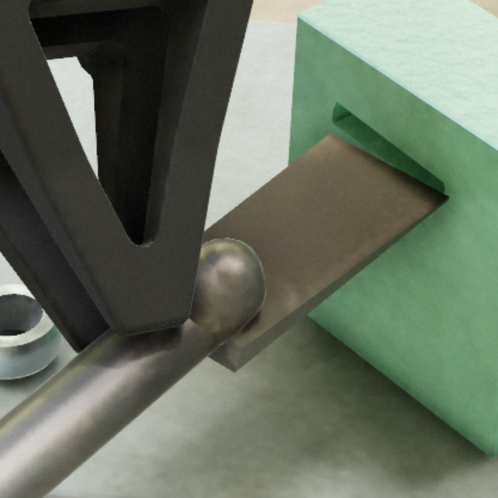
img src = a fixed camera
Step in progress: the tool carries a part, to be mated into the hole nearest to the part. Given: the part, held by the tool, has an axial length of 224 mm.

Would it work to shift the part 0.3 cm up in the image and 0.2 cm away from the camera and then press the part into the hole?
Not yet. Tilt the part's rear end 11.2° up in the image, pivoting on its leading end. Then make that move, and guide it straight in.
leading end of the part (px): (388,165)
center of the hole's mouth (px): (387,149)
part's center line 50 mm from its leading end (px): (223,303)
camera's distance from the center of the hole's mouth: 48.6 cm
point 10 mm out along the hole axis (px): (350,166)
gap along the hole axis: 0.3 cm
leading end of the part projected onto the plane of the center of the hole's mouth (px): (400,160)
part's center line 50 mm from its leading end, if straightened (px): (195,260)
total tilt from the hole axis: 11.2°
